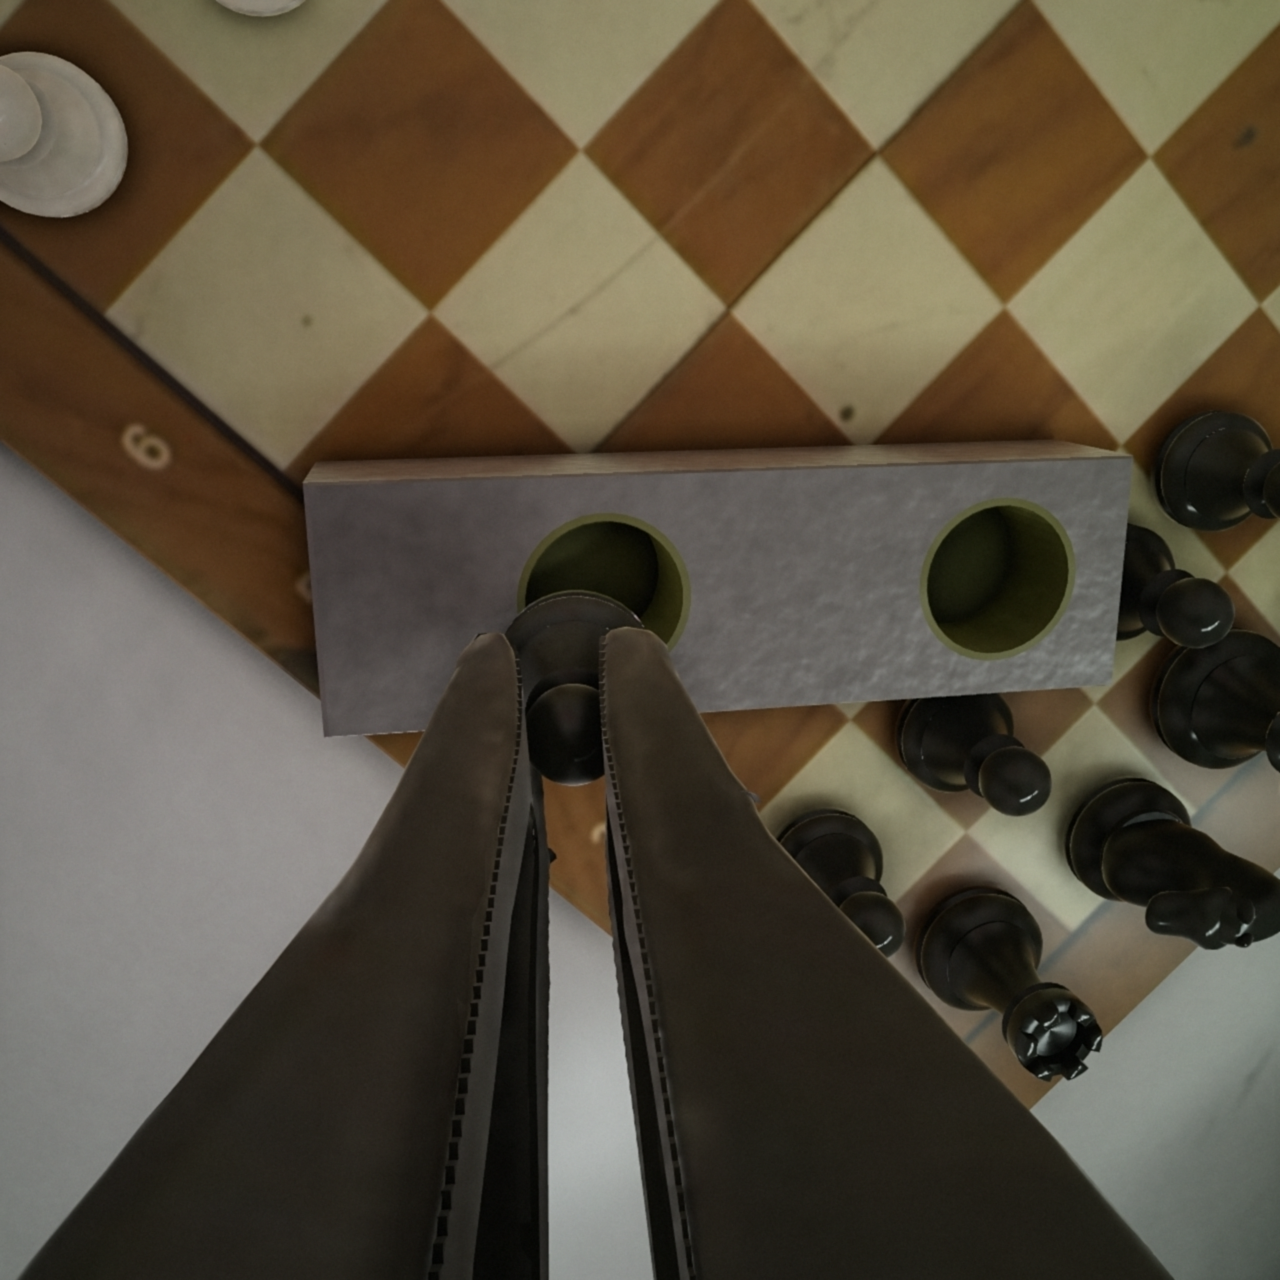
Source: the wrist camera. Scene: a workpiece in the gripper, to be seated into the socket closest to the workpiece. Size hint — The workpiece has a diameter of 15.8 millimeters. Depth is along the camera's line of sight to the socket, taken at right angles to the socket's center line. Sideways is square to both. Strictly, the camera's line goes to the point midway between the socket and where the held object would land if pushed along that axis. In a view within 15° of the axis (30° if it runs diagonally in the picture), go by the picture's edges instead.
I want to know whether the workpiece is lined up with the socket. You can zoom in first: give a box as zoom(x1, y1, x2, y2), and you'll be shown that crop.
zoom(310, 370, 770, 830)
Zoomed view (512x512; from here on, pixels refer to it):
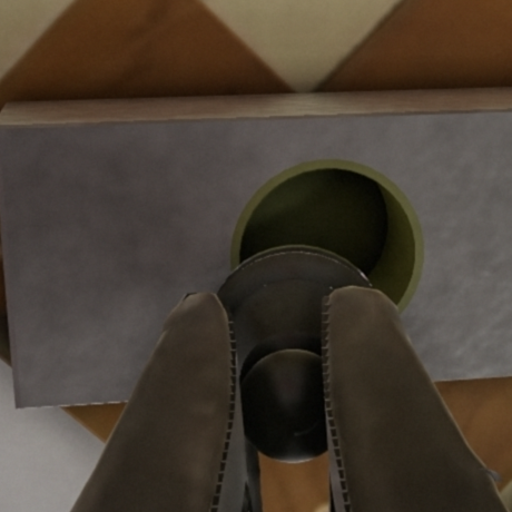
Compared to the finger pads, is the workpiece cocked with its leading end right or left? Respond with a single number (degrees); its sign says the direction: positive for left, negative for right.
-1
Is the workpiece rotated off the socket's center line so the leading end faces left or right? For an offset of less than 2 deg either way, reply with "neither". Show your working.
Leading end at (297, 329)
20 mm back along its center line: (292, 407)
If it were straight, that would be at (330, 402)
The difference has a component of 35.1 px left
At about 13.3 px/mm, that's 35.1 / 13.3 = 2.6 mm
Its tail end leans asin(2.6 / 20) = 7° that way, so its leading end points right
=> right
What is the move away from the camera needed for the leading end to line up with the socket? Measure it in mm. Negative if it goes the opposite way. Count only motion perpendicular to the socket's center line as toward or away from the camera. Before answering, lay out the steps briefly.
Leading end at (297, 329), socket at (328, 256)
Gap along the axis ≈ 14.1 mm
Pushed straight in, it lands at (278, 289)
Its miss has a component of 5.4 px farther from the camera
Scale that way ≈ 9.71 px/mm
Offset = 5.4 / 9.71 = 0.6 mm
=> -0.6
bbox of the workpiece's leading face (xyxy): [208, 243, 385, 412]
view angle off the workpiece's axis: 17 deg
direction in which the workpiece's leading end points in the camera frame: [-0.03, -0.27, 0.96]
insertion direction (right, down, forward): [-0.18, -0.26, 0.95]
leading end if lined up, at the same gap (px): (351, 292)
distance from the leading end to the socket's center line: 5.9 mm
